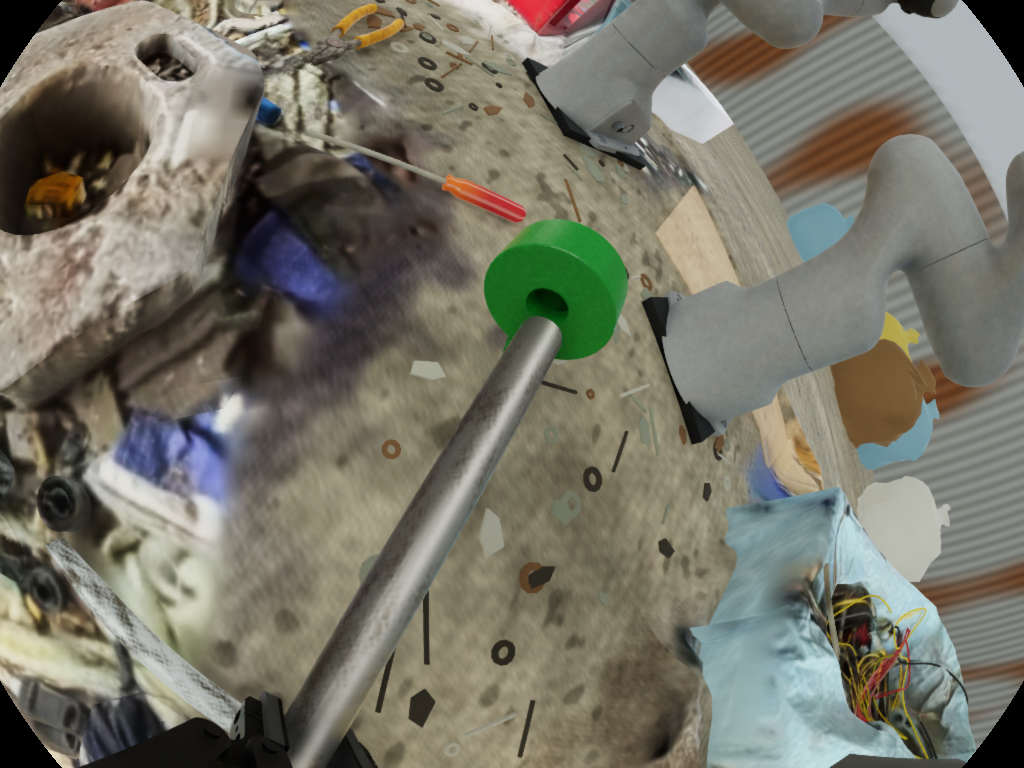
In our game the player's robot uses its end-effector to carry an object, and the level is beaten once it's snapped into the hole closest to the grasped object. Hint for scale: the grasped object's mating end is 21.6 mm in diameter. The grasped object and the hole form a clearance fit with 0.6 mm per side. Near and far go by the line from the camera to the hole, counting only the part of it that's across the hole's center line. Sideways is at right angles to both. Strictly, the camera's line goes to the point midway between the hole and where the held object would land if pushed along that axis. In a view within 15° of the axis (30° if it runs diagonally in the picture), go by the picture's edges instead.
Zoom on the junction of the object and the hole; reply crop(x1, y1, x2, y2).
crop(420, 230, 660, 470)
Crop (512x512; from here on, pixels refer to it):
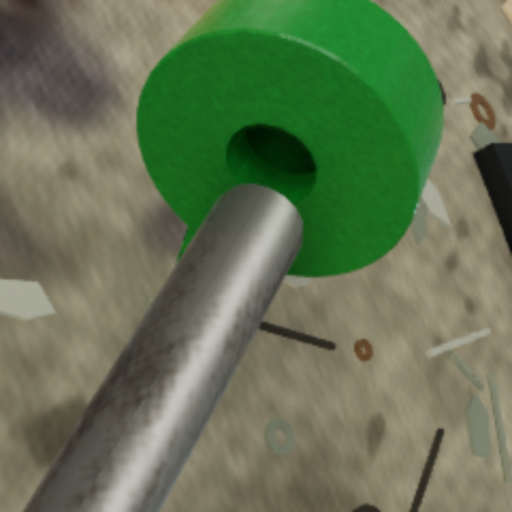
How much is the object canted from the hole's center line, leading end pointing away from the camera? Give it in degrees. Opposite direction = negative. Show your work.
If it were straight, the object would be seen about 45° from end-on
It's seen about 51° from end-on
Its tail end leans 51 - 45 = 6° away from the camera, so its leading end points toward the camera
Answer: -6
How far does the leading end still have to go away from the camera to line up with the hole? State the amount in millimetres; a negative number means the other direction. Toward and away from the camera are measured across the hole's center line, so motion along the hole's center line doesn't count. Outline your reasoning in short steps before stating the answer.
Leading end at [262, 216], hole at [270, 165]
Gap along the axis ≈ 13.6 mm
Pushed straight in, it lands at [282, 182]
Its miss has a component of 8.6 px away from the camera
Scale that way ≈ 3.11 px/mm
Offset = 8.6 / 3.11 = 2.8 mm
Answer: -2.8
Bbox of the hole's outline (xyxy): [225, 123, 316, 204]
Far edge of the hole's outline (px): [252, 195]
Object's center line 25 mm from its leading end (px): [217, 295]
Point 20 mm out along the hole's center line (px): [239, 215]
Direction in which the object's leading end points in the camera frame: [0.43, -0.74, 0.51]
